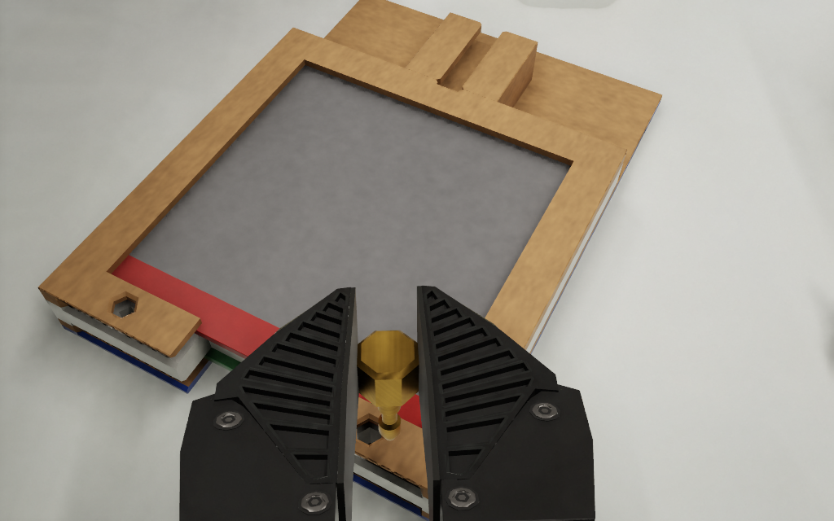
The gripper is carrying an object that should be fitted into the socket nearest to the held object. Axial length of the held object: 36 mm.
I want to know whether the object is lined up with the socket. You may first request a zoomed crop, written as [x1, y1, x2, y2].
[320, 360, 460, 500]
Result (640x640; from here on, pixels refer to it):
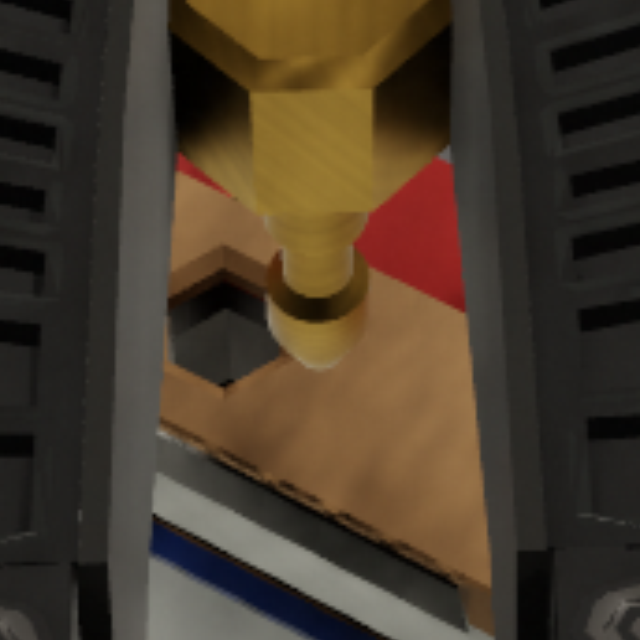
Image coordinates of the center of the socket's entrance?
(223, 320)
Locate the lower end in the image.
(319, 353)
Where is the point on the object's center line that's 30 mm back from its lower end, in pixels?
(311, 38)
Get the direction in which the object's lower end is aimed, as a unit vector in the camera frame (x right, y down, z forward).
[-0.01, 0.71, 0.70]
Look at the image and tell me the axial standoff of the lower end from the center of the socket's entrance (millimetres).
8 mm
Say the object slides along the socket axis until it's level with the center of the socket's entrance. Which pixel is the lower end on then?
(321, 409)
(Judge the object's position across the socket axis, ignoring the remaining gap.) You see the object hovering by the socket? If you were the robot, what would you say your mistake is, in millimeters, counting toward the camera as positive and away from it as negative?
+6 mm
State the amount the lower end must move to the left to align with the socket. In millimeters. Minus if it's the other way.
6
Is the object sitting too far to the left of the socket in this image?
No
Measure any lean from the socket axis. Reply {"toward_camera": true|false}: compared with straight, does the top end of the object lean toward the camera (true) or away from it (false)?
{"toward_camera": false}
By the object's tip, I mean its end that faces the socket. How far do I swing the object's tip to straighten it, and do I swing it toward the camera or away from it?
9°, away from the camera
